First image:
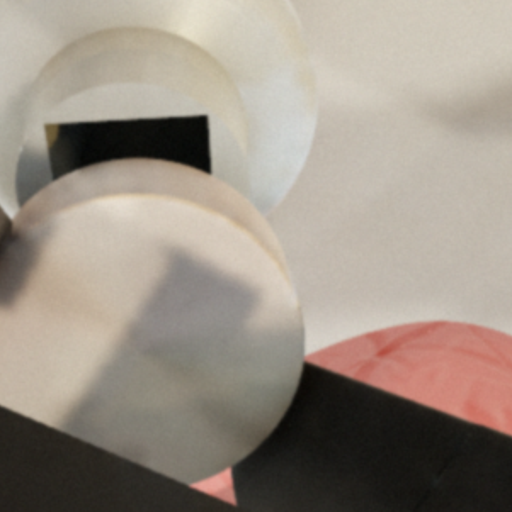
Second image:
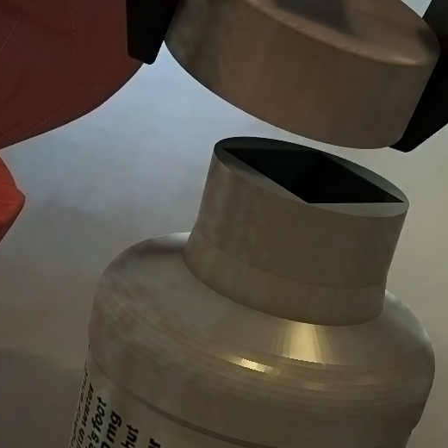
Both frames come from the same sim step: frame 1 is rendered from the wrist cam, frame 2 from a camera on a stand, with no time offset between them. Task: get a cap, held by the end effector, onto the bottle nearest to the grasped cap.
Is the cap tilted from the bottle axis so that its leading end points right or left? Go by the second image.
Left

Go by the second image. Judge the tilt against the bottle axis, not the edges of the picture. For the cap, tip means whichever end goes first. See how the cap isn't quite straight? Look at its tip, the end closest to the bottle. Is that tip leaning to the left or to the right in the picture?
Left

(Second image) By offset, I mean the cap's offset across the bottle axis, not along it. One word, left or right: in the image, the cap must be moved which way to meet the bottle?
right

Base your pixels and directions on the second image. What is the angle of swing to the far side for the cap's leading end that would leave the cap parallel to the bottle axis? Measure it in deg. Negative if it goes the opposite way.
-8

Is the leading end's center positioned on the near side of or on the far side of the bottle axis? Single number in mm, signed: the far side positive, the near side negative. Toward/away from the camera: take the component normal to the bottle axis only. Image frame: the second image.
7.3

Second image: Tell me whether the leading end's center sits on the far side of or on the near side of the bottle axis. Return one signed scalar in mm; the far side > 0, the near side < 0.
7.3
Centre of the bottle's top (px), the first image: (134, 191)
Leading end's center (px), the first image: (141, 304)
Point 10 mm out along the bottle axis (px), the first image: (132, 229)
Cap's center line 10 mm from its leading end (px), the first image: (139, 337)
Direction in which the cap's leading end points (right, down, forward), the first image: [-0.10, -0.38, 0.92]
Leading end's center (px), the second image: (288, 78)
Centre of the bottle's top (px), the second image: (313, 175)
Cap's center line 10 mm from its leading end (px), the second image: (311, 19)
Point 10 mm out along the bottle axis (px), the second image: (330, 113)
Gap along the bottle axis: 11.6 mm
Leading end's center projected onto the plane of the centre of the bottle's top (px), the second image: (269, 148)
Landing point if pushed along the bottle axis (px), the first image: (142, 257)

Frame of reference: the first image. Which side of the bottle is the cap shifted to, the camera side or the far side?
The far side, 10.4 mm.

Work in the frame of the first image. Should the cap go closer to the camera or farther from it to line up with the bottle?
Closer
